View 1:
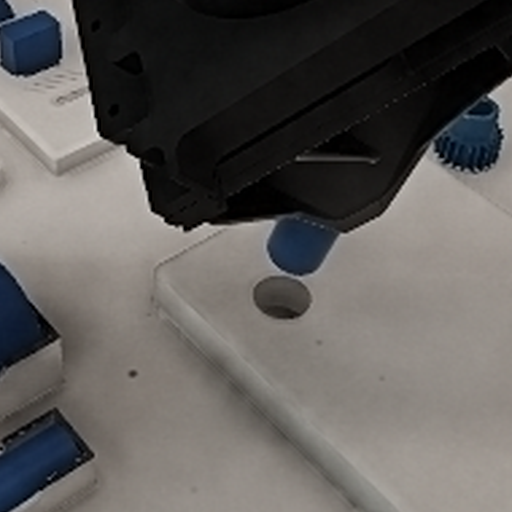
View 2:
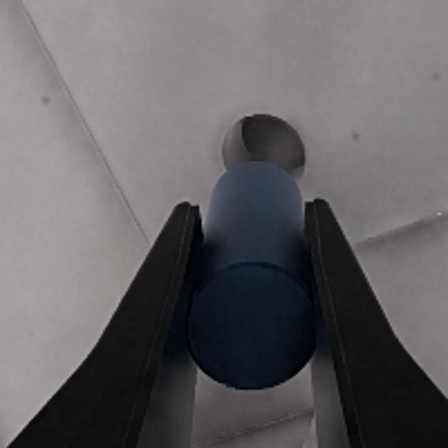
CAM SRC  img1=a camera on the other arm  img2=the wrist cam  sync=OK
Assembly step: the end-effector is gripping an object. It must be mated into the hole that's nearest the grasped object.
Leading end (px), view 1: [295, 250]
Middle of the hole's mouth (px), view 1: [282, 296]
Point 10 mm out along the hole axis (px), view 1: [285, 273]
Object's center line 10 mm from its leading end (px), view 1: [305, 231]
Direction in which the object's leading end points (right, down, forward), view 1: [-0.16, 0.58, 0.80]
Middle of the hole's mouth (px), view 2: [263, 155]
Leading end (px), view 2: [256, 206]
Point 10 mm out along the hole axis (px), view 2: [249, 173]
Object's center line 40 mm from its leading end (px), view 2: [254, 297]
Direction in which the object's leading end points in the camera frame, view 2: [-0.09, -0.14, 0.99]
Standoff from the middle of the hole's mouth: 24 mm
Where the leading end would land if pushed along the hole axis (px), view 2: [288, 157]
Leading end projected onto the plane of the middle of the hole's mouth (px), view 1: [287, 309]
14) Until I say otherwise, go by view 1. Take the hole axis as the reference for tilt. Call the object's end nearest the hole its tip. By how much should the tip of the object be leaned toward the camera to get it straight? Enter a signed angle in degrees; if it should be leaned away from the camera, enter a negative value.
11°
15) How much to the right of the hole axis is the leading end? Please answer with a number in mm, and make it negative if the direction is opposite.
2
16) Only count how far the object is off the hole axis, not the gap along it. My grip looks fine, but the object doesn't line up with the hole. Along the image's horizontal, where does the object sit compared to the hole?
To the right of it.
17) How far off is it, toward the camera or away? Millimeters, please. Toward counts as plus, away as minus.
+5 mm
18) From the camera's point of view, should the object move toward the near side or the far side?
Toward the far side.
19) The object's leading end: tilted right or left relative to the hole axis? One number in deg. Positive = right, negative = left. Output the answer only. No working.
-12
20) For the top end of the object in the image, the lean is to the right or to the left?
right
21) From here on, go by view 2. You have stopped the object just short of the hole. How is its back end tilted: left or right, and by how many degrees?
Right, 15°
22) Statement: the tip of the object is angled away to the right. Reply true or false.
false
